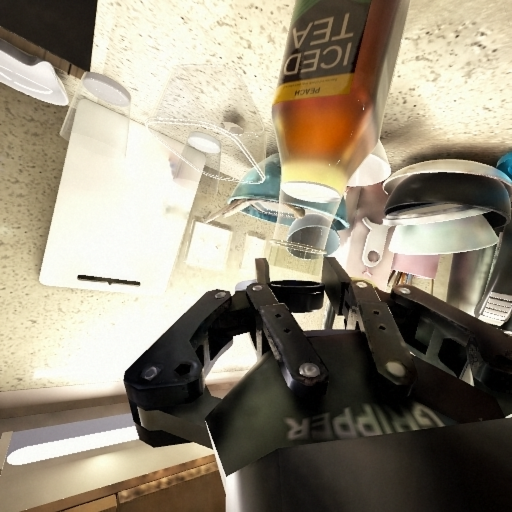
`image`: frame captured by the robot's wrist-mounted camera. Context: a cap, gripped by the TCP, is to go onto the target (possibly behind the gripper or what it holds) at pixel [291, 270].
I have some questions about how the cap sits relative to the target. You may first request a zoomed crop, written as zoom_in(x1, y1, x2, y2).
zoom_in(250, 230, 370, 350)
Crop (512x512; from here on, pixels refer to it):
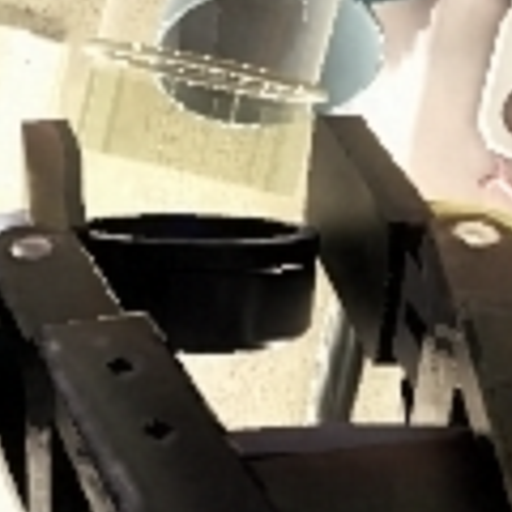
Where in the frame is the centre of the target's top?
(178, 170)
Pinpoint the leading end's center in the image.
(188, 226)
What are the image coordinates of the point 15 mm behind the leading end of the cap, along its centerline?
(187, 322)
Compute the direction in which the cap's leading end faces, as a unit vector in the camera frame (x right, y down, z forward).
[0.01, -1.00, -0.01]
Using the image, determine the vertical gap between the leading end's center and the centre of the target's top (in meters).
0.0081 m
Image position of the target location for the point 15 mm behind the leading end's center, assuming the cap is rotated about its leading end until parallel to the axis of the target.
(167, 320)
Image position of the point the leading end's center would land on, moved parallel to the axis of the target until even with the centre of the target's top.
(200, 175)
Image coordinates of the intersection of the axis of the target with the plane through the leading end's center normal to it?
(167, 221)
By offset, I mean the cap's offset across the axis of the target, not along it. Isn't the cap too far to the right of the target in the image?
Yes
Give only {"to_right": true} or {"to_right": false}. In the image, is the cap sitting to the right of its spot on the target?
{"to_right": true}
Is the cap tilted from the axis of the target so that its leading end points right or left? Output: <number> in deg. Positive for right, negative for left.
-12
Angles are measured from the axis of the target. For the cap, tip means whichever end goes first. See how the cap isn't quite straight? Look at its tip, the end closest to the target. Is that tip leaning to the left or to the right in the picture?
Left
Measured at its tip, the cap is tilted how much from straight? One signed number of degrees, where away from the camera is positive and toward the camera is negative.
-3°
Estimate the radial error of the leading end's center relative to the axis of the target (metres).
0.0039 m
